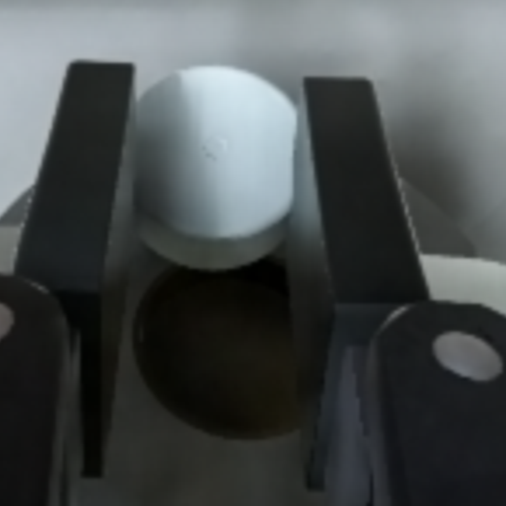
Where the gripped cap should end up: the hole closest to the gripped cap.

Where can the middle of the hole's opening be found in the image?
[240, 337]

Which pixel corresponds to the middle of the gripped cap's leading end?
[211, 183]

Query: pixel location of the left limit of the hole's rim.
[142, 318]

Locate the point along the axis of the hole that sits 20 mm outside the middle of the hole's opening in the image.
[261, 246]

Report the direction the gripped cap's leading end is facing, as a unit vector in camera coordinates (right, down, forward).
[0.00, 0.39, 0.92]

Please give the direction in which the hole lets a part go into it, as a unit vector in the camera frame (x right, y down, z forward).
[-0.05, 0.61, 0.79]

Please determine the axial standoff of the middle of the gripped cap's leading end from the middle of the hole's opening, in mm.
15 mm

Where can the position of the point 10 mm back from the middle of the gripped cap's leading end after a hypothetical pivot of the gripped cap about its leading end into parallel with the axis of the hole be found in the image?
[220, 128]

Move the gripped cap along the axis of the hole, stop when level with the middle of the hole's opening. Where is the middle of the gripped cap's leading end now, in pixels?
[201, 251]

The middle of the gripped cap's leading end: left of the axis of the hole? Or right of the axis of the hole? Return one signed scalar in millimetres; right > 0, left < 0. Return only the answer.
-7

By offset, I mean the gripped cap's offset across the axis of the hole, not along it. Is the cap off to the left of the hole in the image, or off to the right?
It's off to the left.

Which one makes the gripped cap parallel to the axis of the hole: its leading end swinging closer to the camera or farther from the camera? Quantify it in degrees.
closer, 14.7 degrees

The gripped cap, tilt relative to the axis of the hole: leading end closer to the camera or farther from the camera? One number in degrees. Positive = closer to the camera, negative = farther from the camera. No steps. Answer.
-14.7

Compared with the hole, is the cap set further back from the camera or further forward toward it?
Further back

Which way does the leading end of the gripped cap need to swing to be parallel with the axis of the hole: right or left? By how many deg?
left, 0.3 degrees
